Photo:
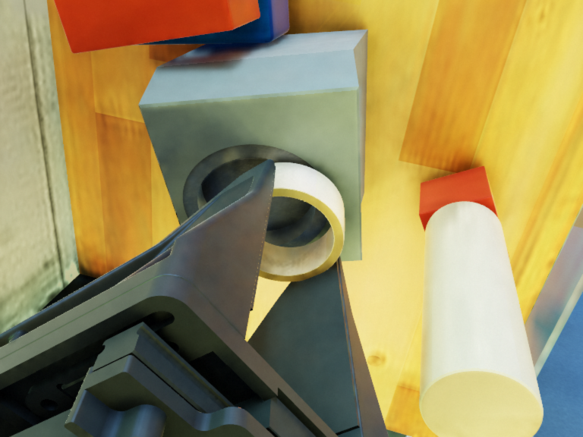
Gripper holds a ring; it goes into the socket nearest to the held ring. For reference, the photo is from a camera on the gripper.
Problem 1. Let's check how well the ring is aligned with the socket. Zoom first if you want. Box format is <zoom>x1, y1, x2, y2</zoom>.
<zoom>90, 50, 420, 380</zoom>
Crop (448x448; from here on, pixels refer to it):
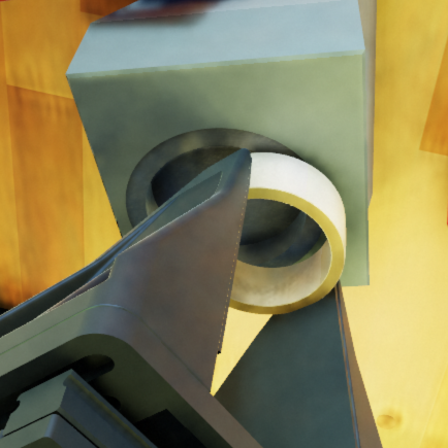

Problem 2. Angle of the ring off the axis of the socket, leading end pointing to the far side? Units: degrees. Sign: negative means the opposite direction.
+5

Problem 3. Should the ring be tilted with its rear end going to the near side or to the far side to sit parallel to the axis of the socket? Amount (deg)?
far side, 5 degrees

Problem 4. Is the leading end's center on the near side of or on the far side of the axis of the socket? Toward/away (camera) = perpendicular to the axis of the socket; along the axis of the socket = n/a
near side

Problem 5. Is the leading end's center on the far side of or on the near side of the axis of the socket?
near side

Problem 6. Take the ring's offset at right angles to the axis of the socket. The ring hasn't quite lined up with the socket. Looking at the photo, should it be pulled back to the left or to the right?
It should be pulled back to the left.

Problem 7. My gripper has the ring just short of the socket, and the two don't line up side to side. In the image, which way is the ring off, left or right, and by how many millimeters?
Right, 10.8 mm
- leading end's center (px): [267, 218]
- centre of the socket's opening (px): [226, 211]
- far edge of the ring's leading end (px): [261, 276]
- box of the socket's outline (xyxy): [145, 146, 305, 267]
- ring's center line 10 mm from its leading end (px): [263, 242]
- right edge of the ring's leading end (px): [344, 227]
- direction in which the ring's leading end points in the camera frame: [0.08, -0.60, 0.79]
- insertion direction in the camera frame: [0.03, -0.67, 0.74]
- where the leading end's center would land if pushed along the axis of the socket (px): [267, 210]
